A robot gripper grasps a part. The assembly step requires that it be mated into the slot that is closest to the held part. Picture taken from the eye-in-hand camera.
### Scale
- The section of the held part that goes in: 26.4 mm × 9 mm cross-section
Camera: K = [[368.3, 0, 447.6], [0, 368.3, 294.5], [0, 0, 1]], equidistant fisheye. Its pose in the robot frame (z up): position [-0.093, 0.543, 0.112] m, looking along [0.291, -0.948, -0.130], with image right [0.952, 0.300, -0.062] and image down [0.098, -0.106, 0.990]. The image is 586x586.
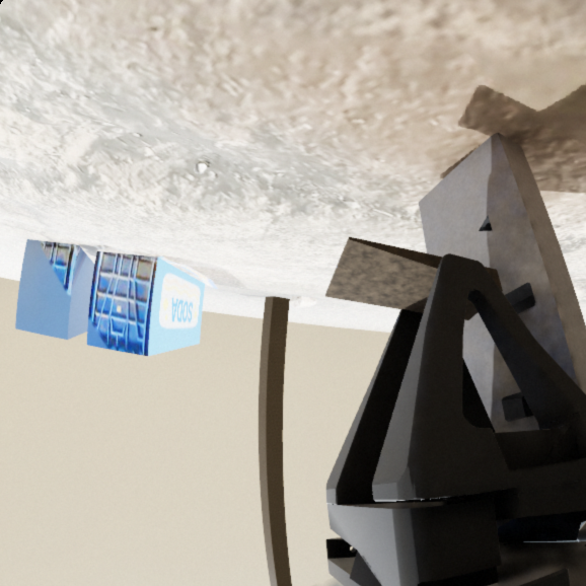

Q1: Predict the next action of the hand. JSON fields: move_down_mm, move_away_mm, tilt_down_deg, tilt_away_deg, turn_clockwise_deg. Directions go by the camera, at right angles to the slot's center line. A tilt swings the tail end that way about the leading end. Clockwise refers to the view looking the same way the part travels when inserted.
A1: {"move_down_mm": 2.3, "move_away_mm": -0.5, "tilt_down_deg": 0, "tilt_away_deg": -13, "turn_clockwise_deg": 4}
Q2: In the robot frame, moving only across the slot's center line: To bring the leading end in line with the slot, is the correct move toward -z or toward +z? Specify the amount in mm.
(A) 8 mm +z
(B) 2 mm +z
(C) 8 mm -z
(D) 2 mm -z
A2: B
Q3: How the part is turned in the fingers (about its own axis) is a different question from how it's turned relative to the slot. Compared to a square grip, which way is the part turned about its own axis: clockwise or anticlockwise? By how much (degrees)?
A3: 0°
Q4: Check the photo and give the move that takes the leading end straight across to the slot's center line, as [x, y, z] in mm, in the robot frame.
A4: [0.0, 0.1, 2.3]
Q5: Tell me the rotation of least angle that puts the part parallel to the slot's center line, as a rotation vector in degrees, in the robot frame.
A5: [1, 2, -13]
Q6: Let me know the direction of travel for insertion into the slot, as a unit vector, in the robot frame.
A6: [0.92, -0.40, 0.00]
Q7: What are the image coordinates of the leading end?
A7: x=483, y=296
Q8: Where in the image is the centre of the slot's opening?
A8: x=507, y=306
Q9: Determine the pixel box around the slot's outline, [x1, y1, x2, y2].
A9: [481, 281, 536, 329]
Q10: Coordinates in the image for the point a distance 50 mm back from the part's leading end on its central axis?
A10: x=355, y=273
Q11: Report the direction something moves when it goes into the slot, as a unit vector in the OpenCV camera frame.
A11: [0.75, 0.13, 0.64]
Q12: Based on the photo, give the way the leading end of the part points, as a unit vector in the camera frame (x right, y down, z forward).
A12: [0.88, 0.15, 0.46]
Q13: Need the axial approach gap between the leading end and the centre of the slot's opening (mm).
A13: 14 mm
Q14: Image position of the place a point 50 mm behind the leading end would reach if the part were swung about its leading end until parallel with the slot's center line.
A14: x=367, y=274
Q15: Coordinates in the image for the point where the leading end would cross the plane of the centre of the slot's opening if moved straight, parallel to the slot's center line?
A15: x=507, y=300
